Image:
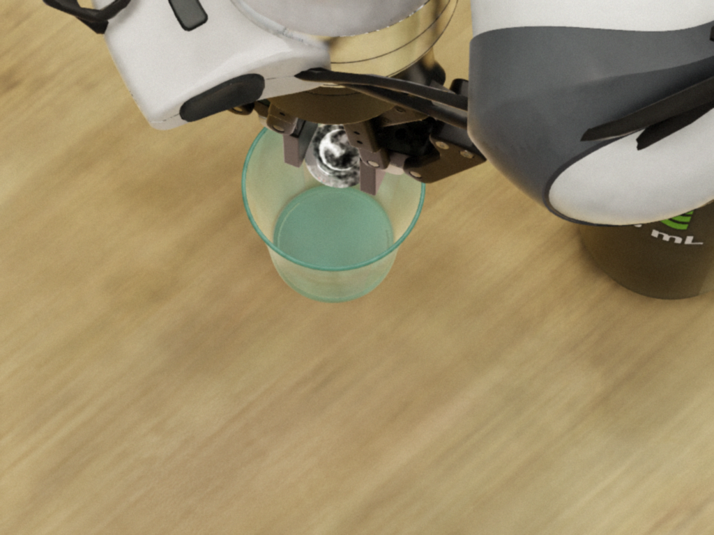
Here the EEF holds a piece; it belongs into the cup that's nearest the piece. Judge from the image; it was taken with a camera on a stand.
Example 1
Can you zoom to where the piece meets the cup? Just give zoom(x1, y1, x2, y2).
zoom(110, 0, 510, 400)
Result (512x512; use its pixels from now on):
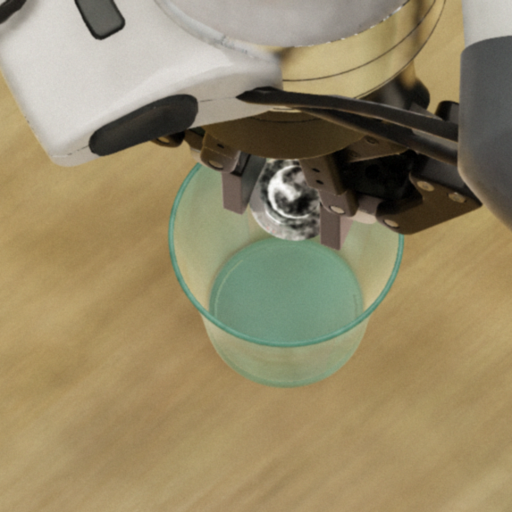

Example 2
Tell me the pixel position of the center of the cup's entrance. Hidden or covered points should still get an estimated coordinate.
(286, 234)

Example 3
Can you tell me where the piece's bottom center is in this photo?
(295, 196)

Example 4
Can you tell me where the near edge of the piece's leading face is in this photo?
(295, 240)

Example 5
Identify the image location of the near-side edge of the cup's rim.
(285, 341)

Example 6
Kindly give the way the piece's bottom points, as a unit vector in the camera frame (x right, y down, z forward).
[0.01, 0.31, 0.95]

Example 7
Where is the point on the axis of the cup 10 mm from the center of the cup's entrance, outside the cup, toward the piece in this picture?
(286, 224)

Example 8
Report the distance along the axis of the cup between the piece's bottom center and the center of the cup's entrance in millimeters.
8.3 mm

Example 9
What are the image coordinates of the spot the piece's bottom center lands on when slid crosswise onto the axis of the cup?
(286, 225)

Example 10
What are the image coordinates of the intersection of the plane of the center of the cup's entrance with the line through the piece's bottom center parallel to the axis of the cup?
(295, 205)

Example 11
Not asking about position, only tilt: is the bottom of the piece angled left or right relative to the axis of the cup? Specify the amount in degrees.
Right, 1 deg

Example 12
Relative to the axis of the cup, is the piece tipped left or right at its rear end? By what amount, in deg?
Left, 1 deg

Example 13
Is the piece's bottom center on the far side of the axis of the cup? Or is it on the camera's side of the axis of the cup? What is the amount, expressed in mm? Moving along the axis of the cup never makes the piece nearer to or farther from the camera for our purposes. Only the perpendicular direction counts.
Far side, 10.4 mm

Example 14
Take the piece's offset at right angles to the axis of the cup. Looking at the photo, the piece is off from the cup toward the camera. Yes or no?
No

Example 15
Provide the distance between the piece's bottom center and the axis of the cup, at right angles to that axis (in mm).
10.9 mm
